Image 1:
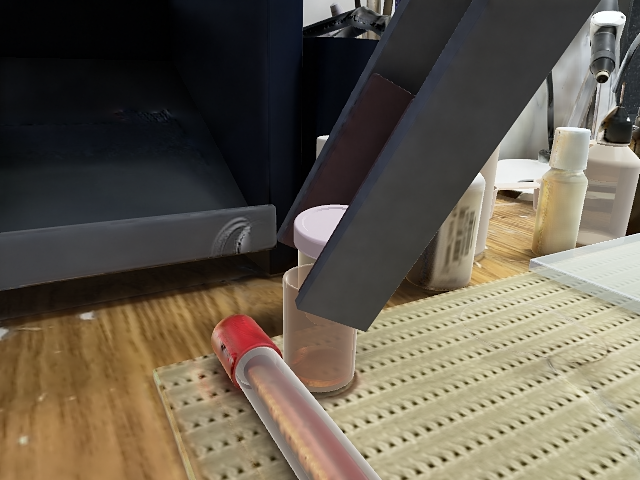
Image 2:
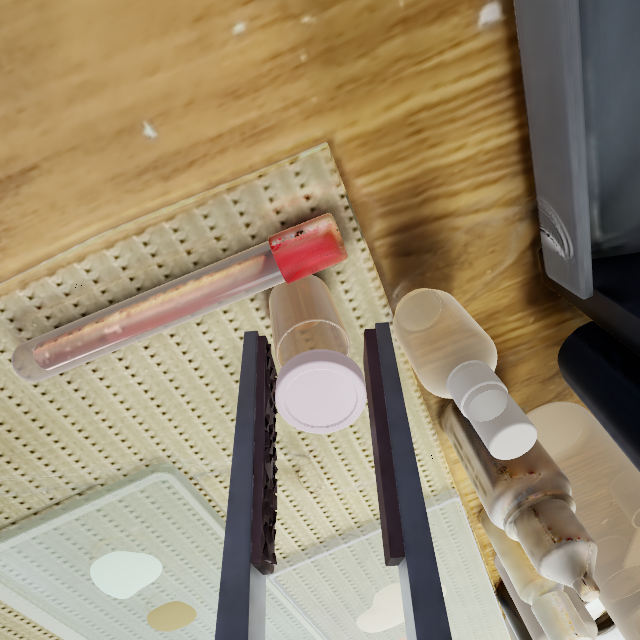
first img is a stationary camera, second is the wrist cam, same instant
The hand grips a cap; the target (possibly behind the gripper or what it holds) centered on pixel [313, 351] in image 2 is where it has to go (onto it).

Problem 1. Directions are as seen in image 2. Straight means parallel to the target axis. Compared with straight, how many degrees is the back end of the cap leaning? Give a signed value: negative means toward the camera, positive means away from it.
-3.7°
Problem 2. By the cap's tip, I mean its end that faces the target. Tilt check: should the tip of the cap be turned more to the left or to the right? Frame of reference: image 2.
left
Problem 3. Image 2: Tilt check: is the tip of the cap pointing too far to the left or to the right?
right
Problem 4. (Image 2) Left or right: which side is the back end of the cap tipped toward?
Left
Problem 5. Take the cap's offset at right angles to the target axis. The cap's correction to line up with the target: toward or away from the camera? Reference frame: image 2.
Toward
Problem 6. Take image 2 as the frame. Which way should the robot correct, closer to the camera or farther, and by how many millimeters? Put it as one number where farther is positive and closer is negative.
-4.1 mm
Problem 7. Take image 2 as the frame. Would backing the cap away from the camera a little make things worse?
Yes
